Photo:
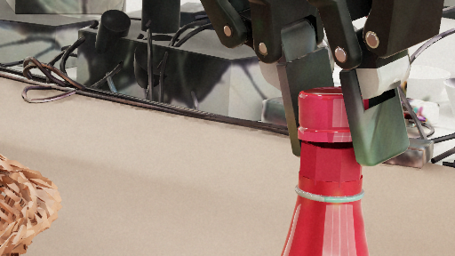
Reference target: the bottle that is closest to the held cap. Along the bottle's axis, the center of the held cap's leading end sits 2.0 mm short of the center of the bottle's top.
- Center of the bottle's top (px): (332, 142)
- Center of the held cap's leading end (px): (337, 136)
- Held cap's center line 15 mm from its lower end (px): (336, 96)
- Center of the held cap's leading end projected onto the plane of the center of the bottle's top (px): (336, 142)
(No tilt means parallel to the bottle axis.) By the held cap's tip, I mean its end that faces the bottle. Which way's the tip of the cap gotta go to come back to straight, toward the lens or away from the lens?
Away
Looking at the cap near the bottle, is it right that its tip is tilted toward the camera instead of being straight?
Yes
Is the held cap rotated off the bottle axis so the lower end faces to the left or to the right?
Right
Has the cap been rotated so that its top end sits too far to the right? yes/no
no
